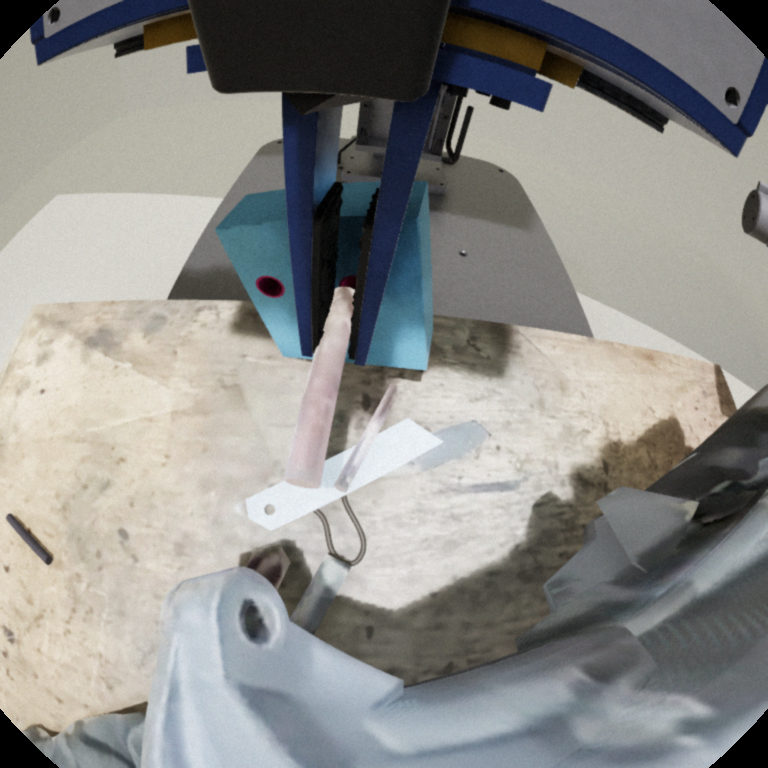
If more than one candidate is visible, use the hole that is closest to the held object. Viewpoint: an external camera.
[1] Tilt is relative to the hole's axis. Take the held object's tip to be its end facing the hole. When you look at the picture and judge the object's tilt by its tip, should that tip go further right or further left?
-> The tip should go further right.
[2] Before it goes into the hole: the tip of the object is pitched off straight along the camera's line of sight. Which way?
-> Away from the lens
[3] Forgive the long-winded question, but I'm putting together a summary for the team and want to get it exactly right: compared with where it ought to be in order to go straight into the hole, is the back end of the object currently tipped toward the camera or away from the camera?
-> Toward
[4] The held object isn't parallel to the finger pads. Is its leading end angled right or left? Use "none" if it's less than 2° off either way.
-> none
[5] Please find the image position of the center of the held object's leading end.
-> (345, 295)
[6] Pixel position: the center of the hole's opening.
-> (356, 287)
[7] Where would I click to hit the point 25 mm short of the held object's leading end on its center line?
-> (331, 348)
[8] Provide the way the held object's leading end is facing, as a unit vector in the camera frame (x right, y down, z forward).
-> [0.11, -0.85, 0.51]
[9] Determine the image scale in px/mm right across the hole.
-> 2.6
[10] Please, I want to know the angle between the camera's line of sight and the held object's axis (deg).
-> 45.8
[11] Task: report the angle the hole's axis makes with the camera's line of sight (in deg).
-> 45.8
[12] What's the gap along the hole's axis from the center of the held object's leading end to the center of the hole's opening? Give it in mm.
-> 5.4 mm
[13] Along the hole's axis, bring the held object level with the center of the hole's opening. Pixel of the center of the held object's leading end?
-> (348, 285)
